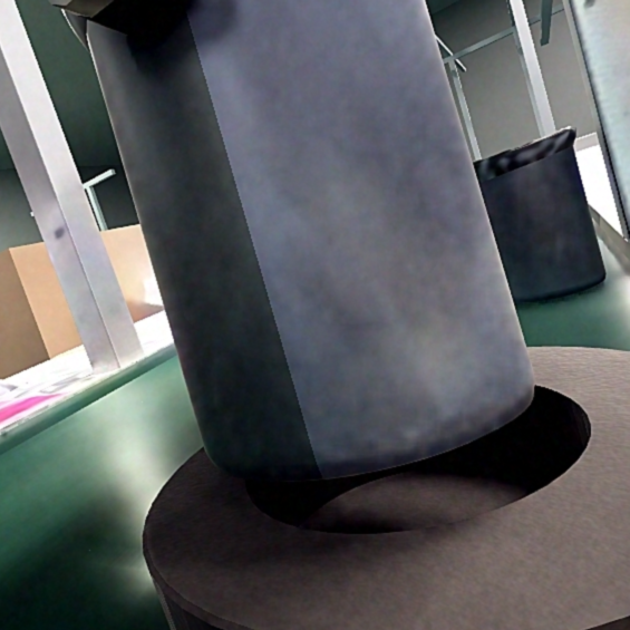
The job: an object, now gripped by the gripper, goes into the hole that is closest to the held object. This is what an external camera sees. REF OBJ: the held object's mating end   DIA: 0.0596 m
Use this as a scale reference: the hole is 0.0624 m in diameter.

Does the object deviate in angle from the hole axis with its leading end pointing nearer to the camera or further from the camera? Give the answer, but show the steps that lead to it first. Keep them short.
If it were straight, the object would be seen about 69° from end-on
It's seen about 76° from end-on
Its tail end leans 76 - 69 = 7° further from the camera, so its leading end points nearer to the camera
Answer: nearer
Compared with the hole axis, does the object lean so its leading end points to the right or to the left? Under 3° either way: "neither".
neither
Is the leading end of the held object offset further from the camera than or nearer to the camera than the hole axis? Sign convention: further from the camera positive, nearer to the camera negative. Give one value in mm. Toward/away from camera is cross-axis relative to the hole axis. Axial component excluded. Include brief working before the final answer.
Leading end at (361, 425), hole at (397, 439)
Gap along the axis ≈ 6.1 mm
Pushed straight in, it lands at (370, 455)
Its miss has a component of 8.8 px nearer to the camera
Scale that way ≈ 2.18 px/mm
Offset = 8.8 / 2.18 = 4.0 mm
Answer: -4.0
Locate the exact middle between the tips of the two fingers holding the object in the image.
(260, 74)
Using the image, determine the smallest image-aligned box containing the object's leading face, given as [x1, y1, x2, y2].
[214, 380, 535, 489]
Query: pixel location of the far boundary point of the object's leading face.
(355, 395)
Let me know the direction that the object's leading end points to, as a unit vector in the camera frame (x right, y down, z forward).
[0.28, 0.96, -0.01]
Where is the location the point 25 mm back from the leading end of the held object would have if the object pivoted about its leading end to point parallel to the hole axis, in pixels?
(321, 301)
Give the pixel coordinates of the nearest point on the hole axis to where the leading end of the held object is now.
(388, 411)
